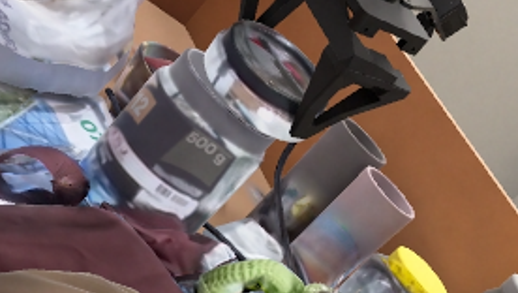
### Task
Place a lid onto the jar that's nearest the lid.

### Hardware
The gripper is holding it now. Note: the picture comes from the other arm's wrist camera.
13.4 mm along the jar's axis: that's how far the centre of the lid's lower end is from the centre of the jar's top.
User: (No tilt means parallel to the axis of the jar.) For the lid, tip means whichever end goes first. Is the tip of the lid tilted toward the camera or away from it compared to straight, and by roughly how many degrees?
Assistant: Away from the camera, 12.8°
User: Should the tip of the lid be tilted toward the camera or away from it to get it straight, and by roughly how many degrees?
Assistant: Toward the camera, 12.8°
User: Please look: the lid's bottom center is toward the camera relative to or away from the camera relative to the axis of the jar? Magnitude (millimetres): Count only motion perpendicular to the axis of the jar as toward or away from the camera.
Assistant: Can't tell exactly from this view: somewhere between 16 mm toward and 4 mm away. A closer look or another angle would help.
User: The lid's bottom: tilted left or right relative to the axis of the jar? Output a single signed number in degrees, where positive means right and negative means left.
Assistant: 4.6
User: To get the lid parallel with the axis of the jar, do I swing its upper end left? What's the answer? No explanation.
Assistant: no
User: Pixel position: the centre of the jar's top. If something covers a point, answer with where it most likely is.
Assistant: [234, 93]
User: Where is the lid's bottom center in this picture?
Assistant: [259, 94]
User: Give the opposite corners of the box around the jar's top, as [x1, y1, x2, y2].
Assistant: [185, 47, 279, 137]
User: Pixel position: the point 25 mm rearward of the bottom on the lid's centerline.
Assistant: [280, 67]
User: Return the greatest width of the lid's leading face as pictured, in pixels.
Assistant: 133 px
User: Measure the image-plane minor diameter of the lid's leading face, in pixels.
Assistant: 57 px
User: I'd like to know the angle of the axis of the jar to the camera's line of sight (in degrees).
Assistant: 74.5°
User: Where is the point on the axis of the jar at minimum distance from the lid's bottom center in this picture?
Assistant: [247, 79]
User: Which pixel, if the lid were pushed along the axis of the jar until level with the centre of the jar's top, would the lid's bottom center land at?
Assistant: [247, 108]
